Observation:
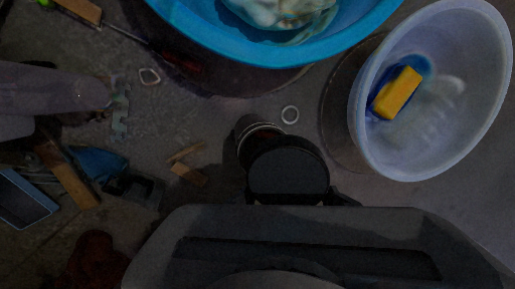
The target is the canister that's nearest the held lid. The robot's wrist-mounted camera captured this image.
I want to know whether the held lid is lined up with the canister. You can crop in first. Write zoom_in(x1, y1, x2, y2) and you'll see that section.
zoom_in(220, 80, 360, 220)
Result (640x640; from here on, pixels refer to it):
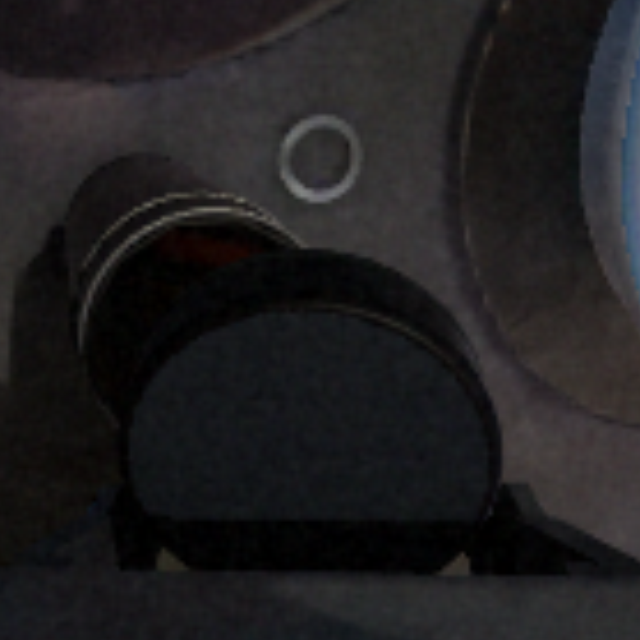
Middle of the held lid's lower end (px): (301, 409)
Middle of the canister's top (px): (210, 339)
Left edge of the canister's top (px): (75, 346)
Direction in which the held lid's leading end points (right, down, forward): [0.16, -0.40, 0.90]
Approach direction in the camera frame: [-0.16, -0.27, 0.95]
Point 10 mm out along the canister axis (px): (218, 350)
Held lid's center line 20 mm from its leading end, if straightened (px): (332, 448)
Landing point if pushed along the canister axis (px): (248, 342)
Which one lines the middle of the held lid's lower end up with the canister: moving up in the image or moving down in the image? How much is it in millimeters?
Up, 1.7 mm
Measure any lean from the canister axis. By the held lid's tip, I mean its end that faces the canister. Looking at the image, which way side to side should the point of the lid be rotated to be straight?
Left
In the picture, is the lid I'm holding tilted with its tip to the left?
No
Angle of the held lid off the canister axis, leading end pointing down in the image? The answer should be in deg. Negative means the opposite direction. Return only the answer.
-8
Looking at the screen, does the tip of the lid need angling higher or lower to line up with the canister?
Lower
